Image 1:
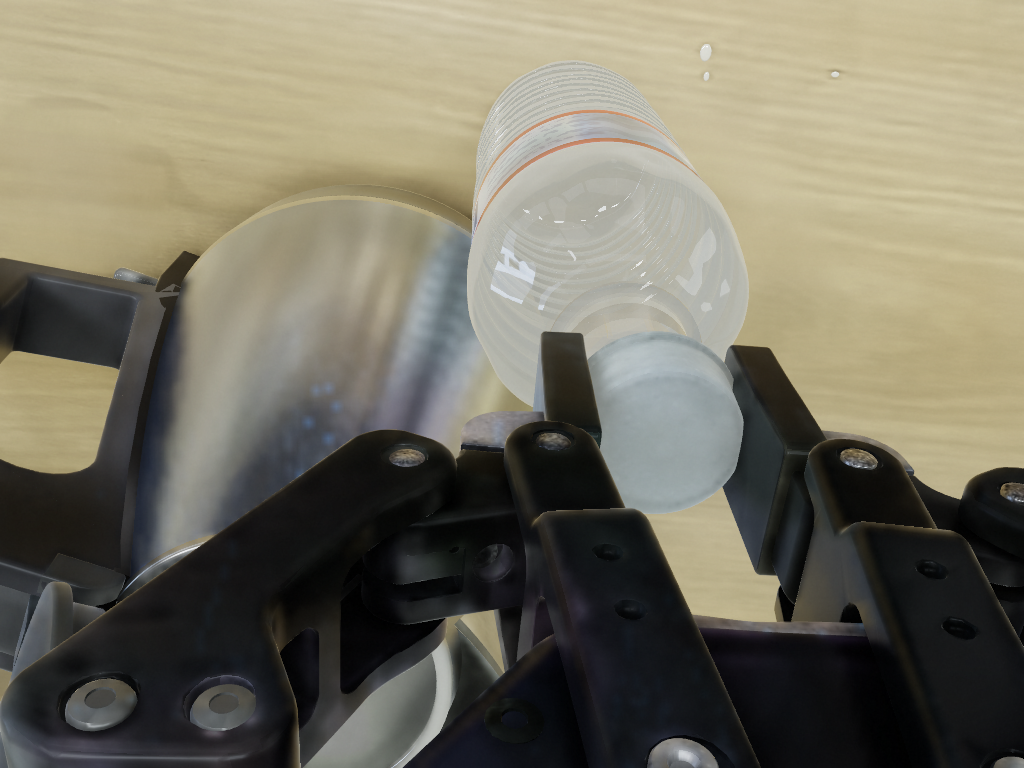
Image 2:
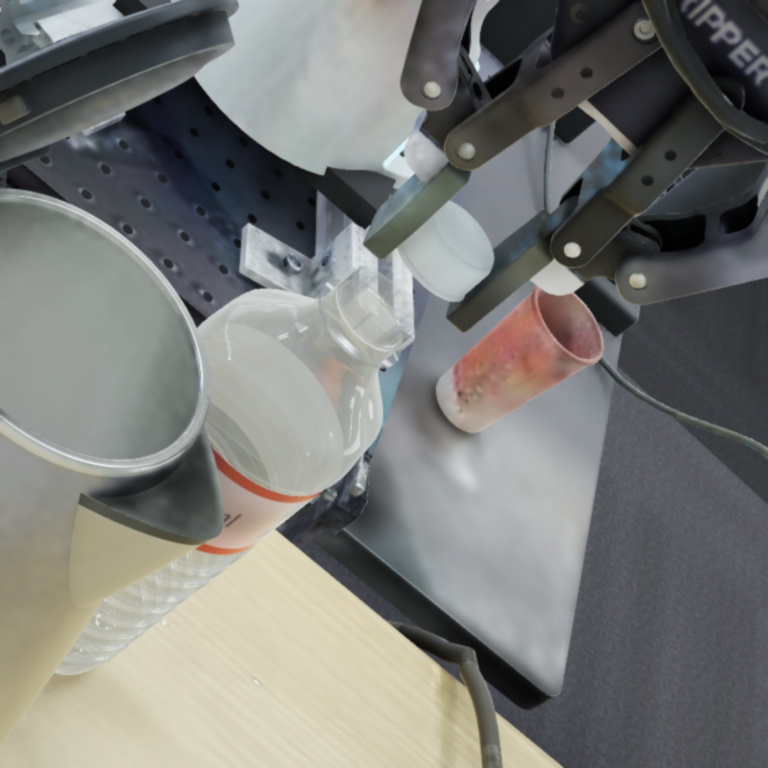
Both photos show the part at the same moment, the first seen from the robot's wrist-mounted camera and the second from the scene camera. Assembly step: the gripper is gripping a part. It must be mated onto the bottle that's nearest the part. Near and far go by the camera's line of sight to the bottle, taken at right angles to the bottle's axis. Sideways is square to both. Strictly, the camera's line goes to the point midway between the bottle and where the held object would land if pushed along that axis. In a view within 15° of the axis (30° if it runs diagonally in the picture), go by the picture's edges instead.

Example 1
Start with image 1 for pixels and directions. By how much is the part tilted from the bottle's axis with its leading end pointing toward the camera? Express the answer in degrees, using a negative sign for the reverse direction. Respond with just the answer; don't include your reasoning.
0
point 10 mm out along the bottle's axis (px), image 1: x=637, y=406
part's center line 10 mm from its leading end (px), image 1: x=659, y=439
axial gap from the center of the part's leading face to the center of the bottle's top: 18.2 mm
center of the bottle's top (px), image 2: x=386, y=301
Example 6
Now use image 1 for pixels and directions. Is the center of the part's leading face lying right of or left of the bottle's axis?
right
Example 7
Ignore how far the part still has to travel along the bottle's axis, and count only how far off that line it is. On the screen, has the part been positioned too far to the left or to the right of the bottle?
It has been positioned too far to the right.
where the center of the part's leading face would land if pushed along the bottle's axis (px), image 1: x=637, y=364
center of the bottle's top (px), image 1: x=630, y=381
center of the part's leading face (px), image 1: x=650, y=410
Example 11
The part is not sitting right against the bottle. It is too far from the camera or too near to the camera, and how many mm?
Too near to the camera, by 3.1 mm.
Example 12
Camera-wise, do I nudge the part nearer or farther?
farther
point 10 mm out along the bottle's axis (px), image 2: x=409, y=281
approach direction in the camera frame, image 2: [-0.64, 0.53, 0.55]
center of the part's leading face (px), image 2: x=432, y=259
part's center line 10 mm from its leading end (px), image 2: x=456, y=239
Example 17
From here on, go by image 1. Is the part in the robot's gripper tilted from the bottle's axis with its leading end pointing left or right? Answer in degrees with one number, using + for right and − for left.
0
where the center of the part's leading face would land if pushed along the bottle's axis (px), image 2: x=390, y=296
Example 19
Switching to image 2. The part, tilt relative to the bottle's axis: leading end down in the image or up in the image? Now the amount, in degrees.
up, 1 degree
